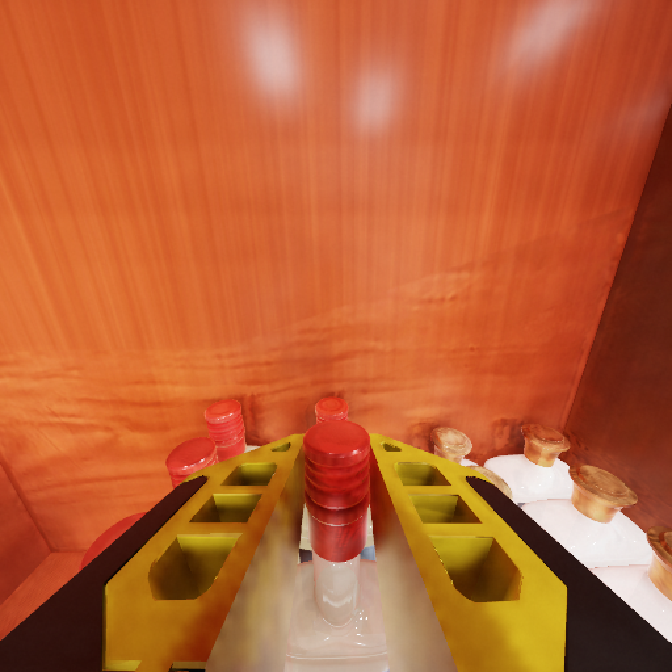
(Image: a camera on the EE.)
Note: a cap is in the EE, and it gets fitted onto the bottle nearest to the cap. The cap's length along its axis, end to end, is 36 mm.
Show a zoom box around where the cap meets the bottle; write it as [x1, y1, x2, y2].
[180, 370, 450, 640]
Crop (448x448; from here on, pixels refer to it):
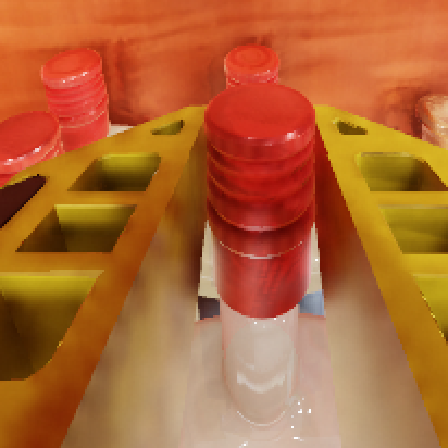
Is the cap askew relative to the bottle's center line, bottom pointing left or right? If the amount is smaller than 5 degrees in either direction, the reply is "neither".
neither
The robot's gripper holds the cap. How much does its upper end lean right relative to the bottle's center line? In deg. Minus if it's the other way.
0.6
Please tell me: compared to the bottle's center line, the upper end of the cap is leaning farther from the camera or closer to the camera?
Farther
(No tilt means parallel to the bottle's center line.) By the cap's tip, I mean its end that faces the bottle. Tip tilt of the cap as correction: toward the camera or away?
As correction, the tip should be tilted 10.9° away from the camera.
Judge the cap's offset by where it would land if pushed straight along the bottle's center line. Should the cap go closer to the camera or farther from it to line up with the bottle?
Farther
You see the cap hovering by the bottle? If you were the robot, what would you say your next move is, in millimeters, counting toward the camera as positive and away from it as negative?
-4 mm
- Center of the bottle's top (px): x=258, y=278
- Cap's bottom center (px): x=261, y=268
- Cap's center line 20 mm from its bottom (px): x=260, y=181
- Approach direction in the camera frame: [0.02, 0.95, 0.30]
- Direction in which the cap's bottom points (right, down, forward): [0.01, 0.99, 0.12]
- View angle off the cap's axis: 43.4 degrees
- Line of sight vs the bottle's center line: 31.6 degrees
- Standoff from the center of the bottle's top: 9 mm
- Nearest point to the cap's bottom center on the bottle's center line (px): x=257, y=250
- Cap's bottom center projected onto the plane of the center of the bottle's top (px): x=262, y=297
